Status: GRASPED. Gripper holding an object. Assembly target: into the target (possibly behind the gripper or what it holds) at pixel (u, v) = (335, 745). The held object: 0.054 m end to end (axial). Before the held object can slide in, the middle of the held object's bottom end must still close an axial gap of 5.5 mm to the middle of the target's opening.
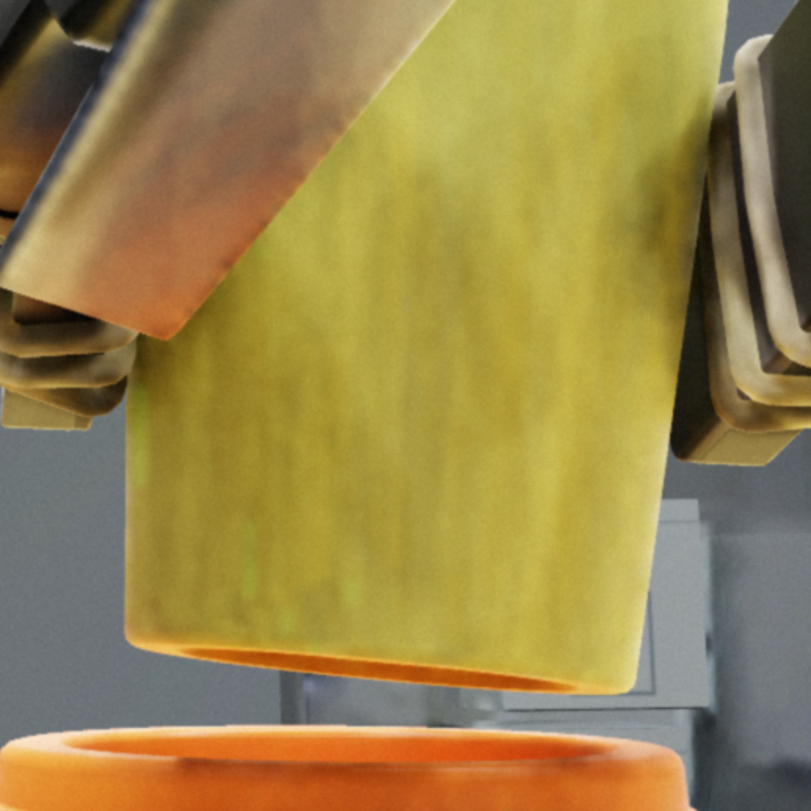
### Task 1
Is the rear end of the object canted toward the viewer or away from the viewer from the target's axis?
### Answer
Away

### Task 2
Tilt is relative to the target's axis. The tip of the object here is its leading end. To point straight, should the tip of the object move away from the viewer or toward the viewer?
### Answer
away

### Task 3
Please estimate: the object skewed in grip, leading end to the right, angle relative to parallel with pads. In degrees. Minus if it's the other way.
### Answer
-3

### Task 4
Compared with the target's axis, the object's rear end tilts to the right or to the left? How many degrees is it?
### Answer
Right, 6°

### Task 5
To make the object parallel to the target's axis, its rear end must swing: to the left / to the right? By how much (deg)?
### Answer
Left, 6°

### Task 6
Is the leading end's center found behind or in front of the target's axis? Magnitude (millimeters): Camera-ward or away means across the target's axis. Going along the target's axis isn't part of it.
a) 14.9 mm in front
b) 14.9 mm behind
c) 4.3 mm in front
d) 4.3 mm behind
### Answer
c
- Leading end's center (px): (374, 670)
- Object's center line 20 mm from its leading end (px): (393, 396)
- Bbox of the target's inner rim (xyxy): [72, 730, 610, 763]
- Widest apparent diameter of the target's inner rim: 538 px
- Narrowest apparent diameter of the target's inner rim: 35 px
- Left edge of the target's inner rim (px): (67, 744)
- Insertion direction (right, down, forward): [0.01, 0.99, -0.15]
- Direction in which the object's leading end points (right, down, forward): [-0.10, 0.97, -0.20]
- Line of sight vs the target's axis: 87°
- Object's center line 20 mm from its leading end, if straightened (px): (366, 393)
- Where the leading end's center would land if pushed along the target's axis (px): (376, 749)
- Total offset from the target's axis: 5.3 mm
